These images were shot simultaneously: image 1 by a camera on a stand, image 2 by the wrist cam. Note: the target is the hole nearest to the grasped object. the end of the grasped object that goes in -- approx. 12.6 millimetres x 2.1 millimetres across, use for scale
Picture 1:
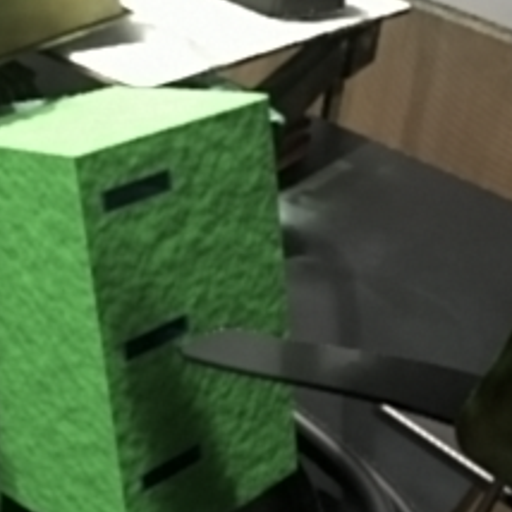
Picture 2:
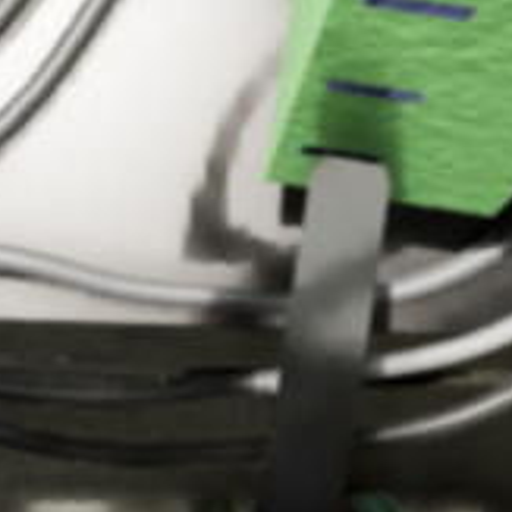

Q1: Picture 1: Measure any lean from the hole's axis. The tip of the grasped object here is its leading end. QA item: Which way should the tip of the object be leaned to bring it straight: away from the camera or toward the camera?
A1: The tip should be leaned 2° toward the camera.
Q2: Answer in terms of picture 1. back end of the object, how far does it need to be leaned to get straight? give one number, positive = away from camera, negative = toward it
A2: +2°
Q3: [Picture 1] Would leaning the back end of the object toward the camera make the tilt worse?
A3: Yes
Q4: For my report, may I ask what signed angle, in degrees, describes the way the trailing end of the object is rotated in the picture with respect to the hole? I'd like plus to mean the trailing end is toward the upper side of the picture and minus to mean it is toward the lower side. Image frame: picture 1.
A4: +2°
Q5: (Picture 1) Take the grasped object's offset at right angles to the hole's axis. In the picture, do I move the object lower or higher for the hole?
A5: Move it lower in the picture.
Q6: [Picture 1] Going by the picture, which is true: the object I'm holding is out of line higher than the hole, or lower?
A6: higher
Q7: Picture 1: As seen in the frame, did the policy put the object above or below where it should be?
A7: Above
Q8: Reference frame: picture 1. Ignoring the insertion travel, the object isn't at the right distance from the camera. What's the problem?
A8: It's too close to the camera.
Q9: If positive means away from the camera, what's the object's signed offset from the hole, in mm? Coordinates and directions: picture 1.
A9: -4 mm
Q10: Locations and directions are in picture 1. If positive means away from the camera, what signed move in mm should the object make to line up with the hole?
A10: +4 mm
